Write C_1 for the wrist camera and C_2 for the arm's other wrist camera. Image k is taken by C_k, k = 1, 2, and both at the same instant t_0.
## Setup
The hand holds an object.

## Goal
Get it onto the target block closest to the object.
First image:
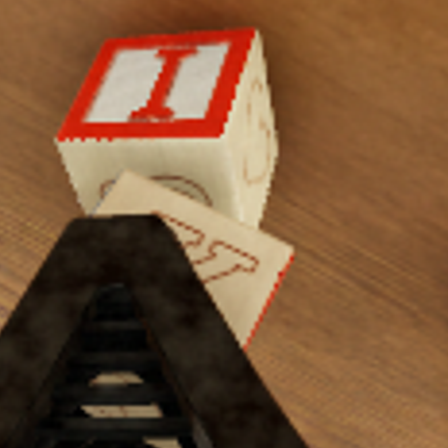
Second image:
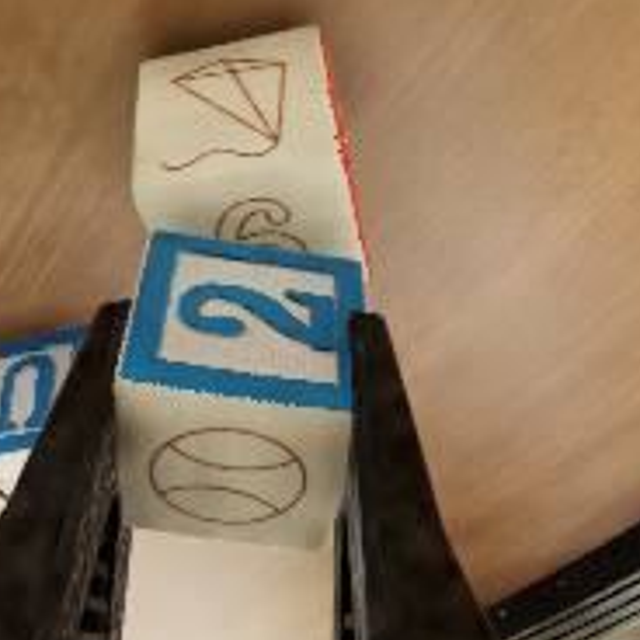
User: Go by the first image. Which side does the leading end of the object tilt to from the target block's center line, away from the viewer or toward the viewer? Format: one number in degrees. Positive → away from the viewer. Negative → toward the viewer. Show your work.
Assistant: If it were straight, the object would be seen about 51° from end-on
It's seen about 59° from end-on
Its tail end leans 59 - 51 = 8° away from the viewer, so its leading end points toward the viewer
=> -8
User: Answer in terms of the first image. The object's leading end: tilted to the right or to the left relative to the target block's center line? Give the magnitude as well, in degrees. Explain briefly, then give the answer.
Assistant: Leading end at [195, 251]
20 mm back along its center line: [140, 343]
If it were straight, that would be at [166, 345]
The difference has a component of 24.6 px to the left
At about 6.34 px/mm, that's 24.6 / 6.34 = 3.9 mm
Its tail end leans asin(3.9 / 20) = 11° that way, so its leading end points to the right
=> 11 degrees right
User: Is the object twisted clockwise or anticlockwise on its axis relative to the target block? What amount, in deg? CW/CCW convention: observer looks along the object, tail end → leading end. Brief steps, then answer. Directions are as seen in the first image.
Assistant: Across its leading end, its midline runs from [118, 213] to [277, 290]
Matched to the target block, that would run from [121, 233] to [278, 271]
So it's rolled about 22° clockwise
=> 22 degrees clockwise
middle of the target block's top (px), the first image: [154, 203]
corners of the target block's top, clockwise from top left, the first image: [51, 140], [223, 136], [251, 262], [99, 255]
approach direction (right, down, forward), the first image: [0.31, -0.76, 0.56]
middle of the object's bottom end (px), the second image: [241, 320]
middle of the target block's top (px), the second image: [257, 245]
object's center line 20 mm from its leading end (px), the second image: [232, 419]
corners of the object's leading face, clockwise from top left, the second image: [150, 222], [365, 256], [321, 401], [131, 373]
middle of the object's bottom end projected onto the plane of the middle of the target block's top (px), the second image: [240, 284]
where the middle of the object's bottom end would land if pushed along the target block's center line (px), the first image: [204, 222]
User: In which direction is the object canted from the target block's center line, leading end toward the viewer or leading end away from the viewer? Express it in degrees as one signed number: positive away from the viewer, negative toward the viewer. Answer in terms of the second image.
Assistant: +13
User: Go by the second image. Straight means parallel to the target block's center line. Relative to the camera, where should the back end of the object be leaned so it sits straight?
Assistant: Away from the camera
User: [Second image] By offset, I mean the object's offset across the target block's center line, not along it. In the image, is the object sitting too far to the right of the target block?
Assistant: No
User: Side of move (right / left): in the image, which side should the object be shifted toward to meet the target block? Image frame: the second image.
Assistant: Right
